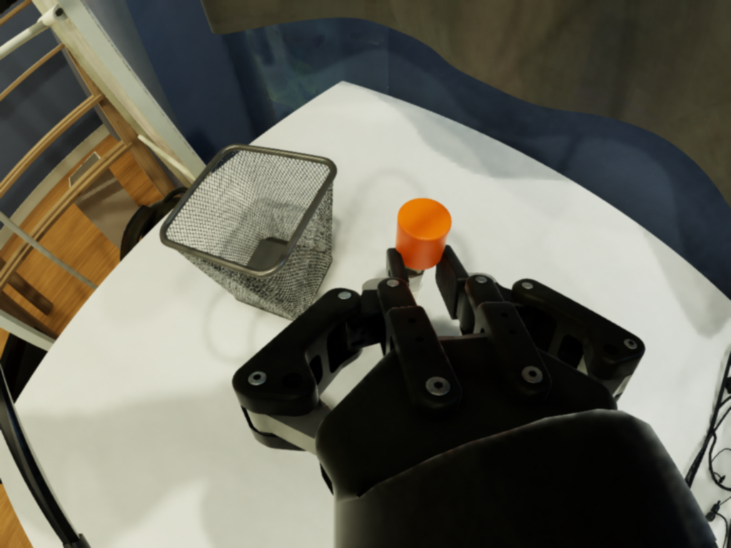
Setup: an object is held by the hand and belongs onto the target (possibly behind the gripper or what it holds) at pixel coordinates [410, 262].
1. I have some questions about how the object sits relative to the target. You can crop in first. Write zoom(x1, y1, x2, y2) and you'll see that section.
zoom(370, 190, 500, 320)
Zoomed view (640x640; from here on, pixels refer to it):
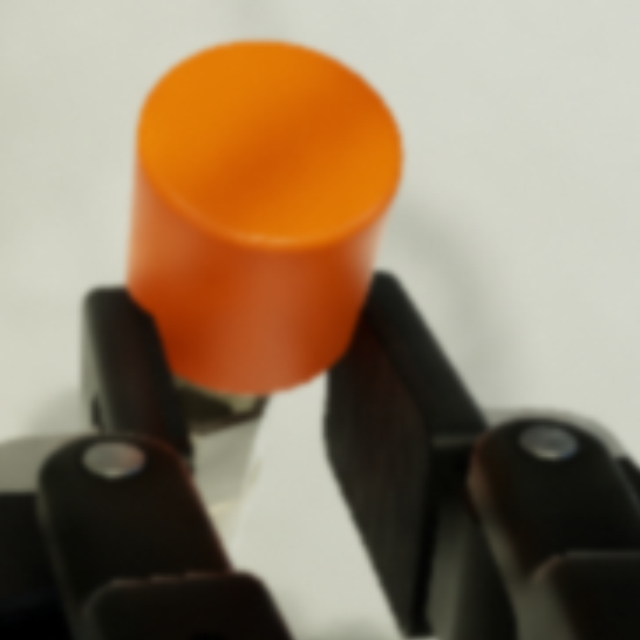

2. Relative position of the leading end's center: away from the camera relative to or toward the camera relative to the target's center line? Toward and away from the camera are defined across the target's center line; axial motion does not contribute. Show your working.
Leading end at (242,297), target at (201,360)
Gap along the axis ≈ 17.9 mm
Pushed straight on, it lands at (225,383)
Its miss has a component of 18.2 px toward the camera
Scale that way ≈ 7.68 px/mm
Offset = 18.2 / 7.68 = 2.4 mm
So: Toward

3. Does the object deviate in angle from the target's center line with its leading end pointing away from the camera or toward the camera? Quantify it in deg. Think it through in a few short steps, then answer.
If it were straight, the object would be seen about 33° from end-on
It's seen about 34° from end-on
Its back end leans 34 - 33 = 1° away from the camera, so its leading end points toward the camera
So: 1° toward
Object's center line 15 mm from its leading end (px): (258,210)
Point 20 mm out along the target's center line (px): (217,262)
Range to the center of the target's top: 18.7 cm
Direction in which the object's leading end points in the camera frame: [0.03, 0.49, 0.87]
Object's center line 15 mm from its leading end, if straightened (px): (258,213)
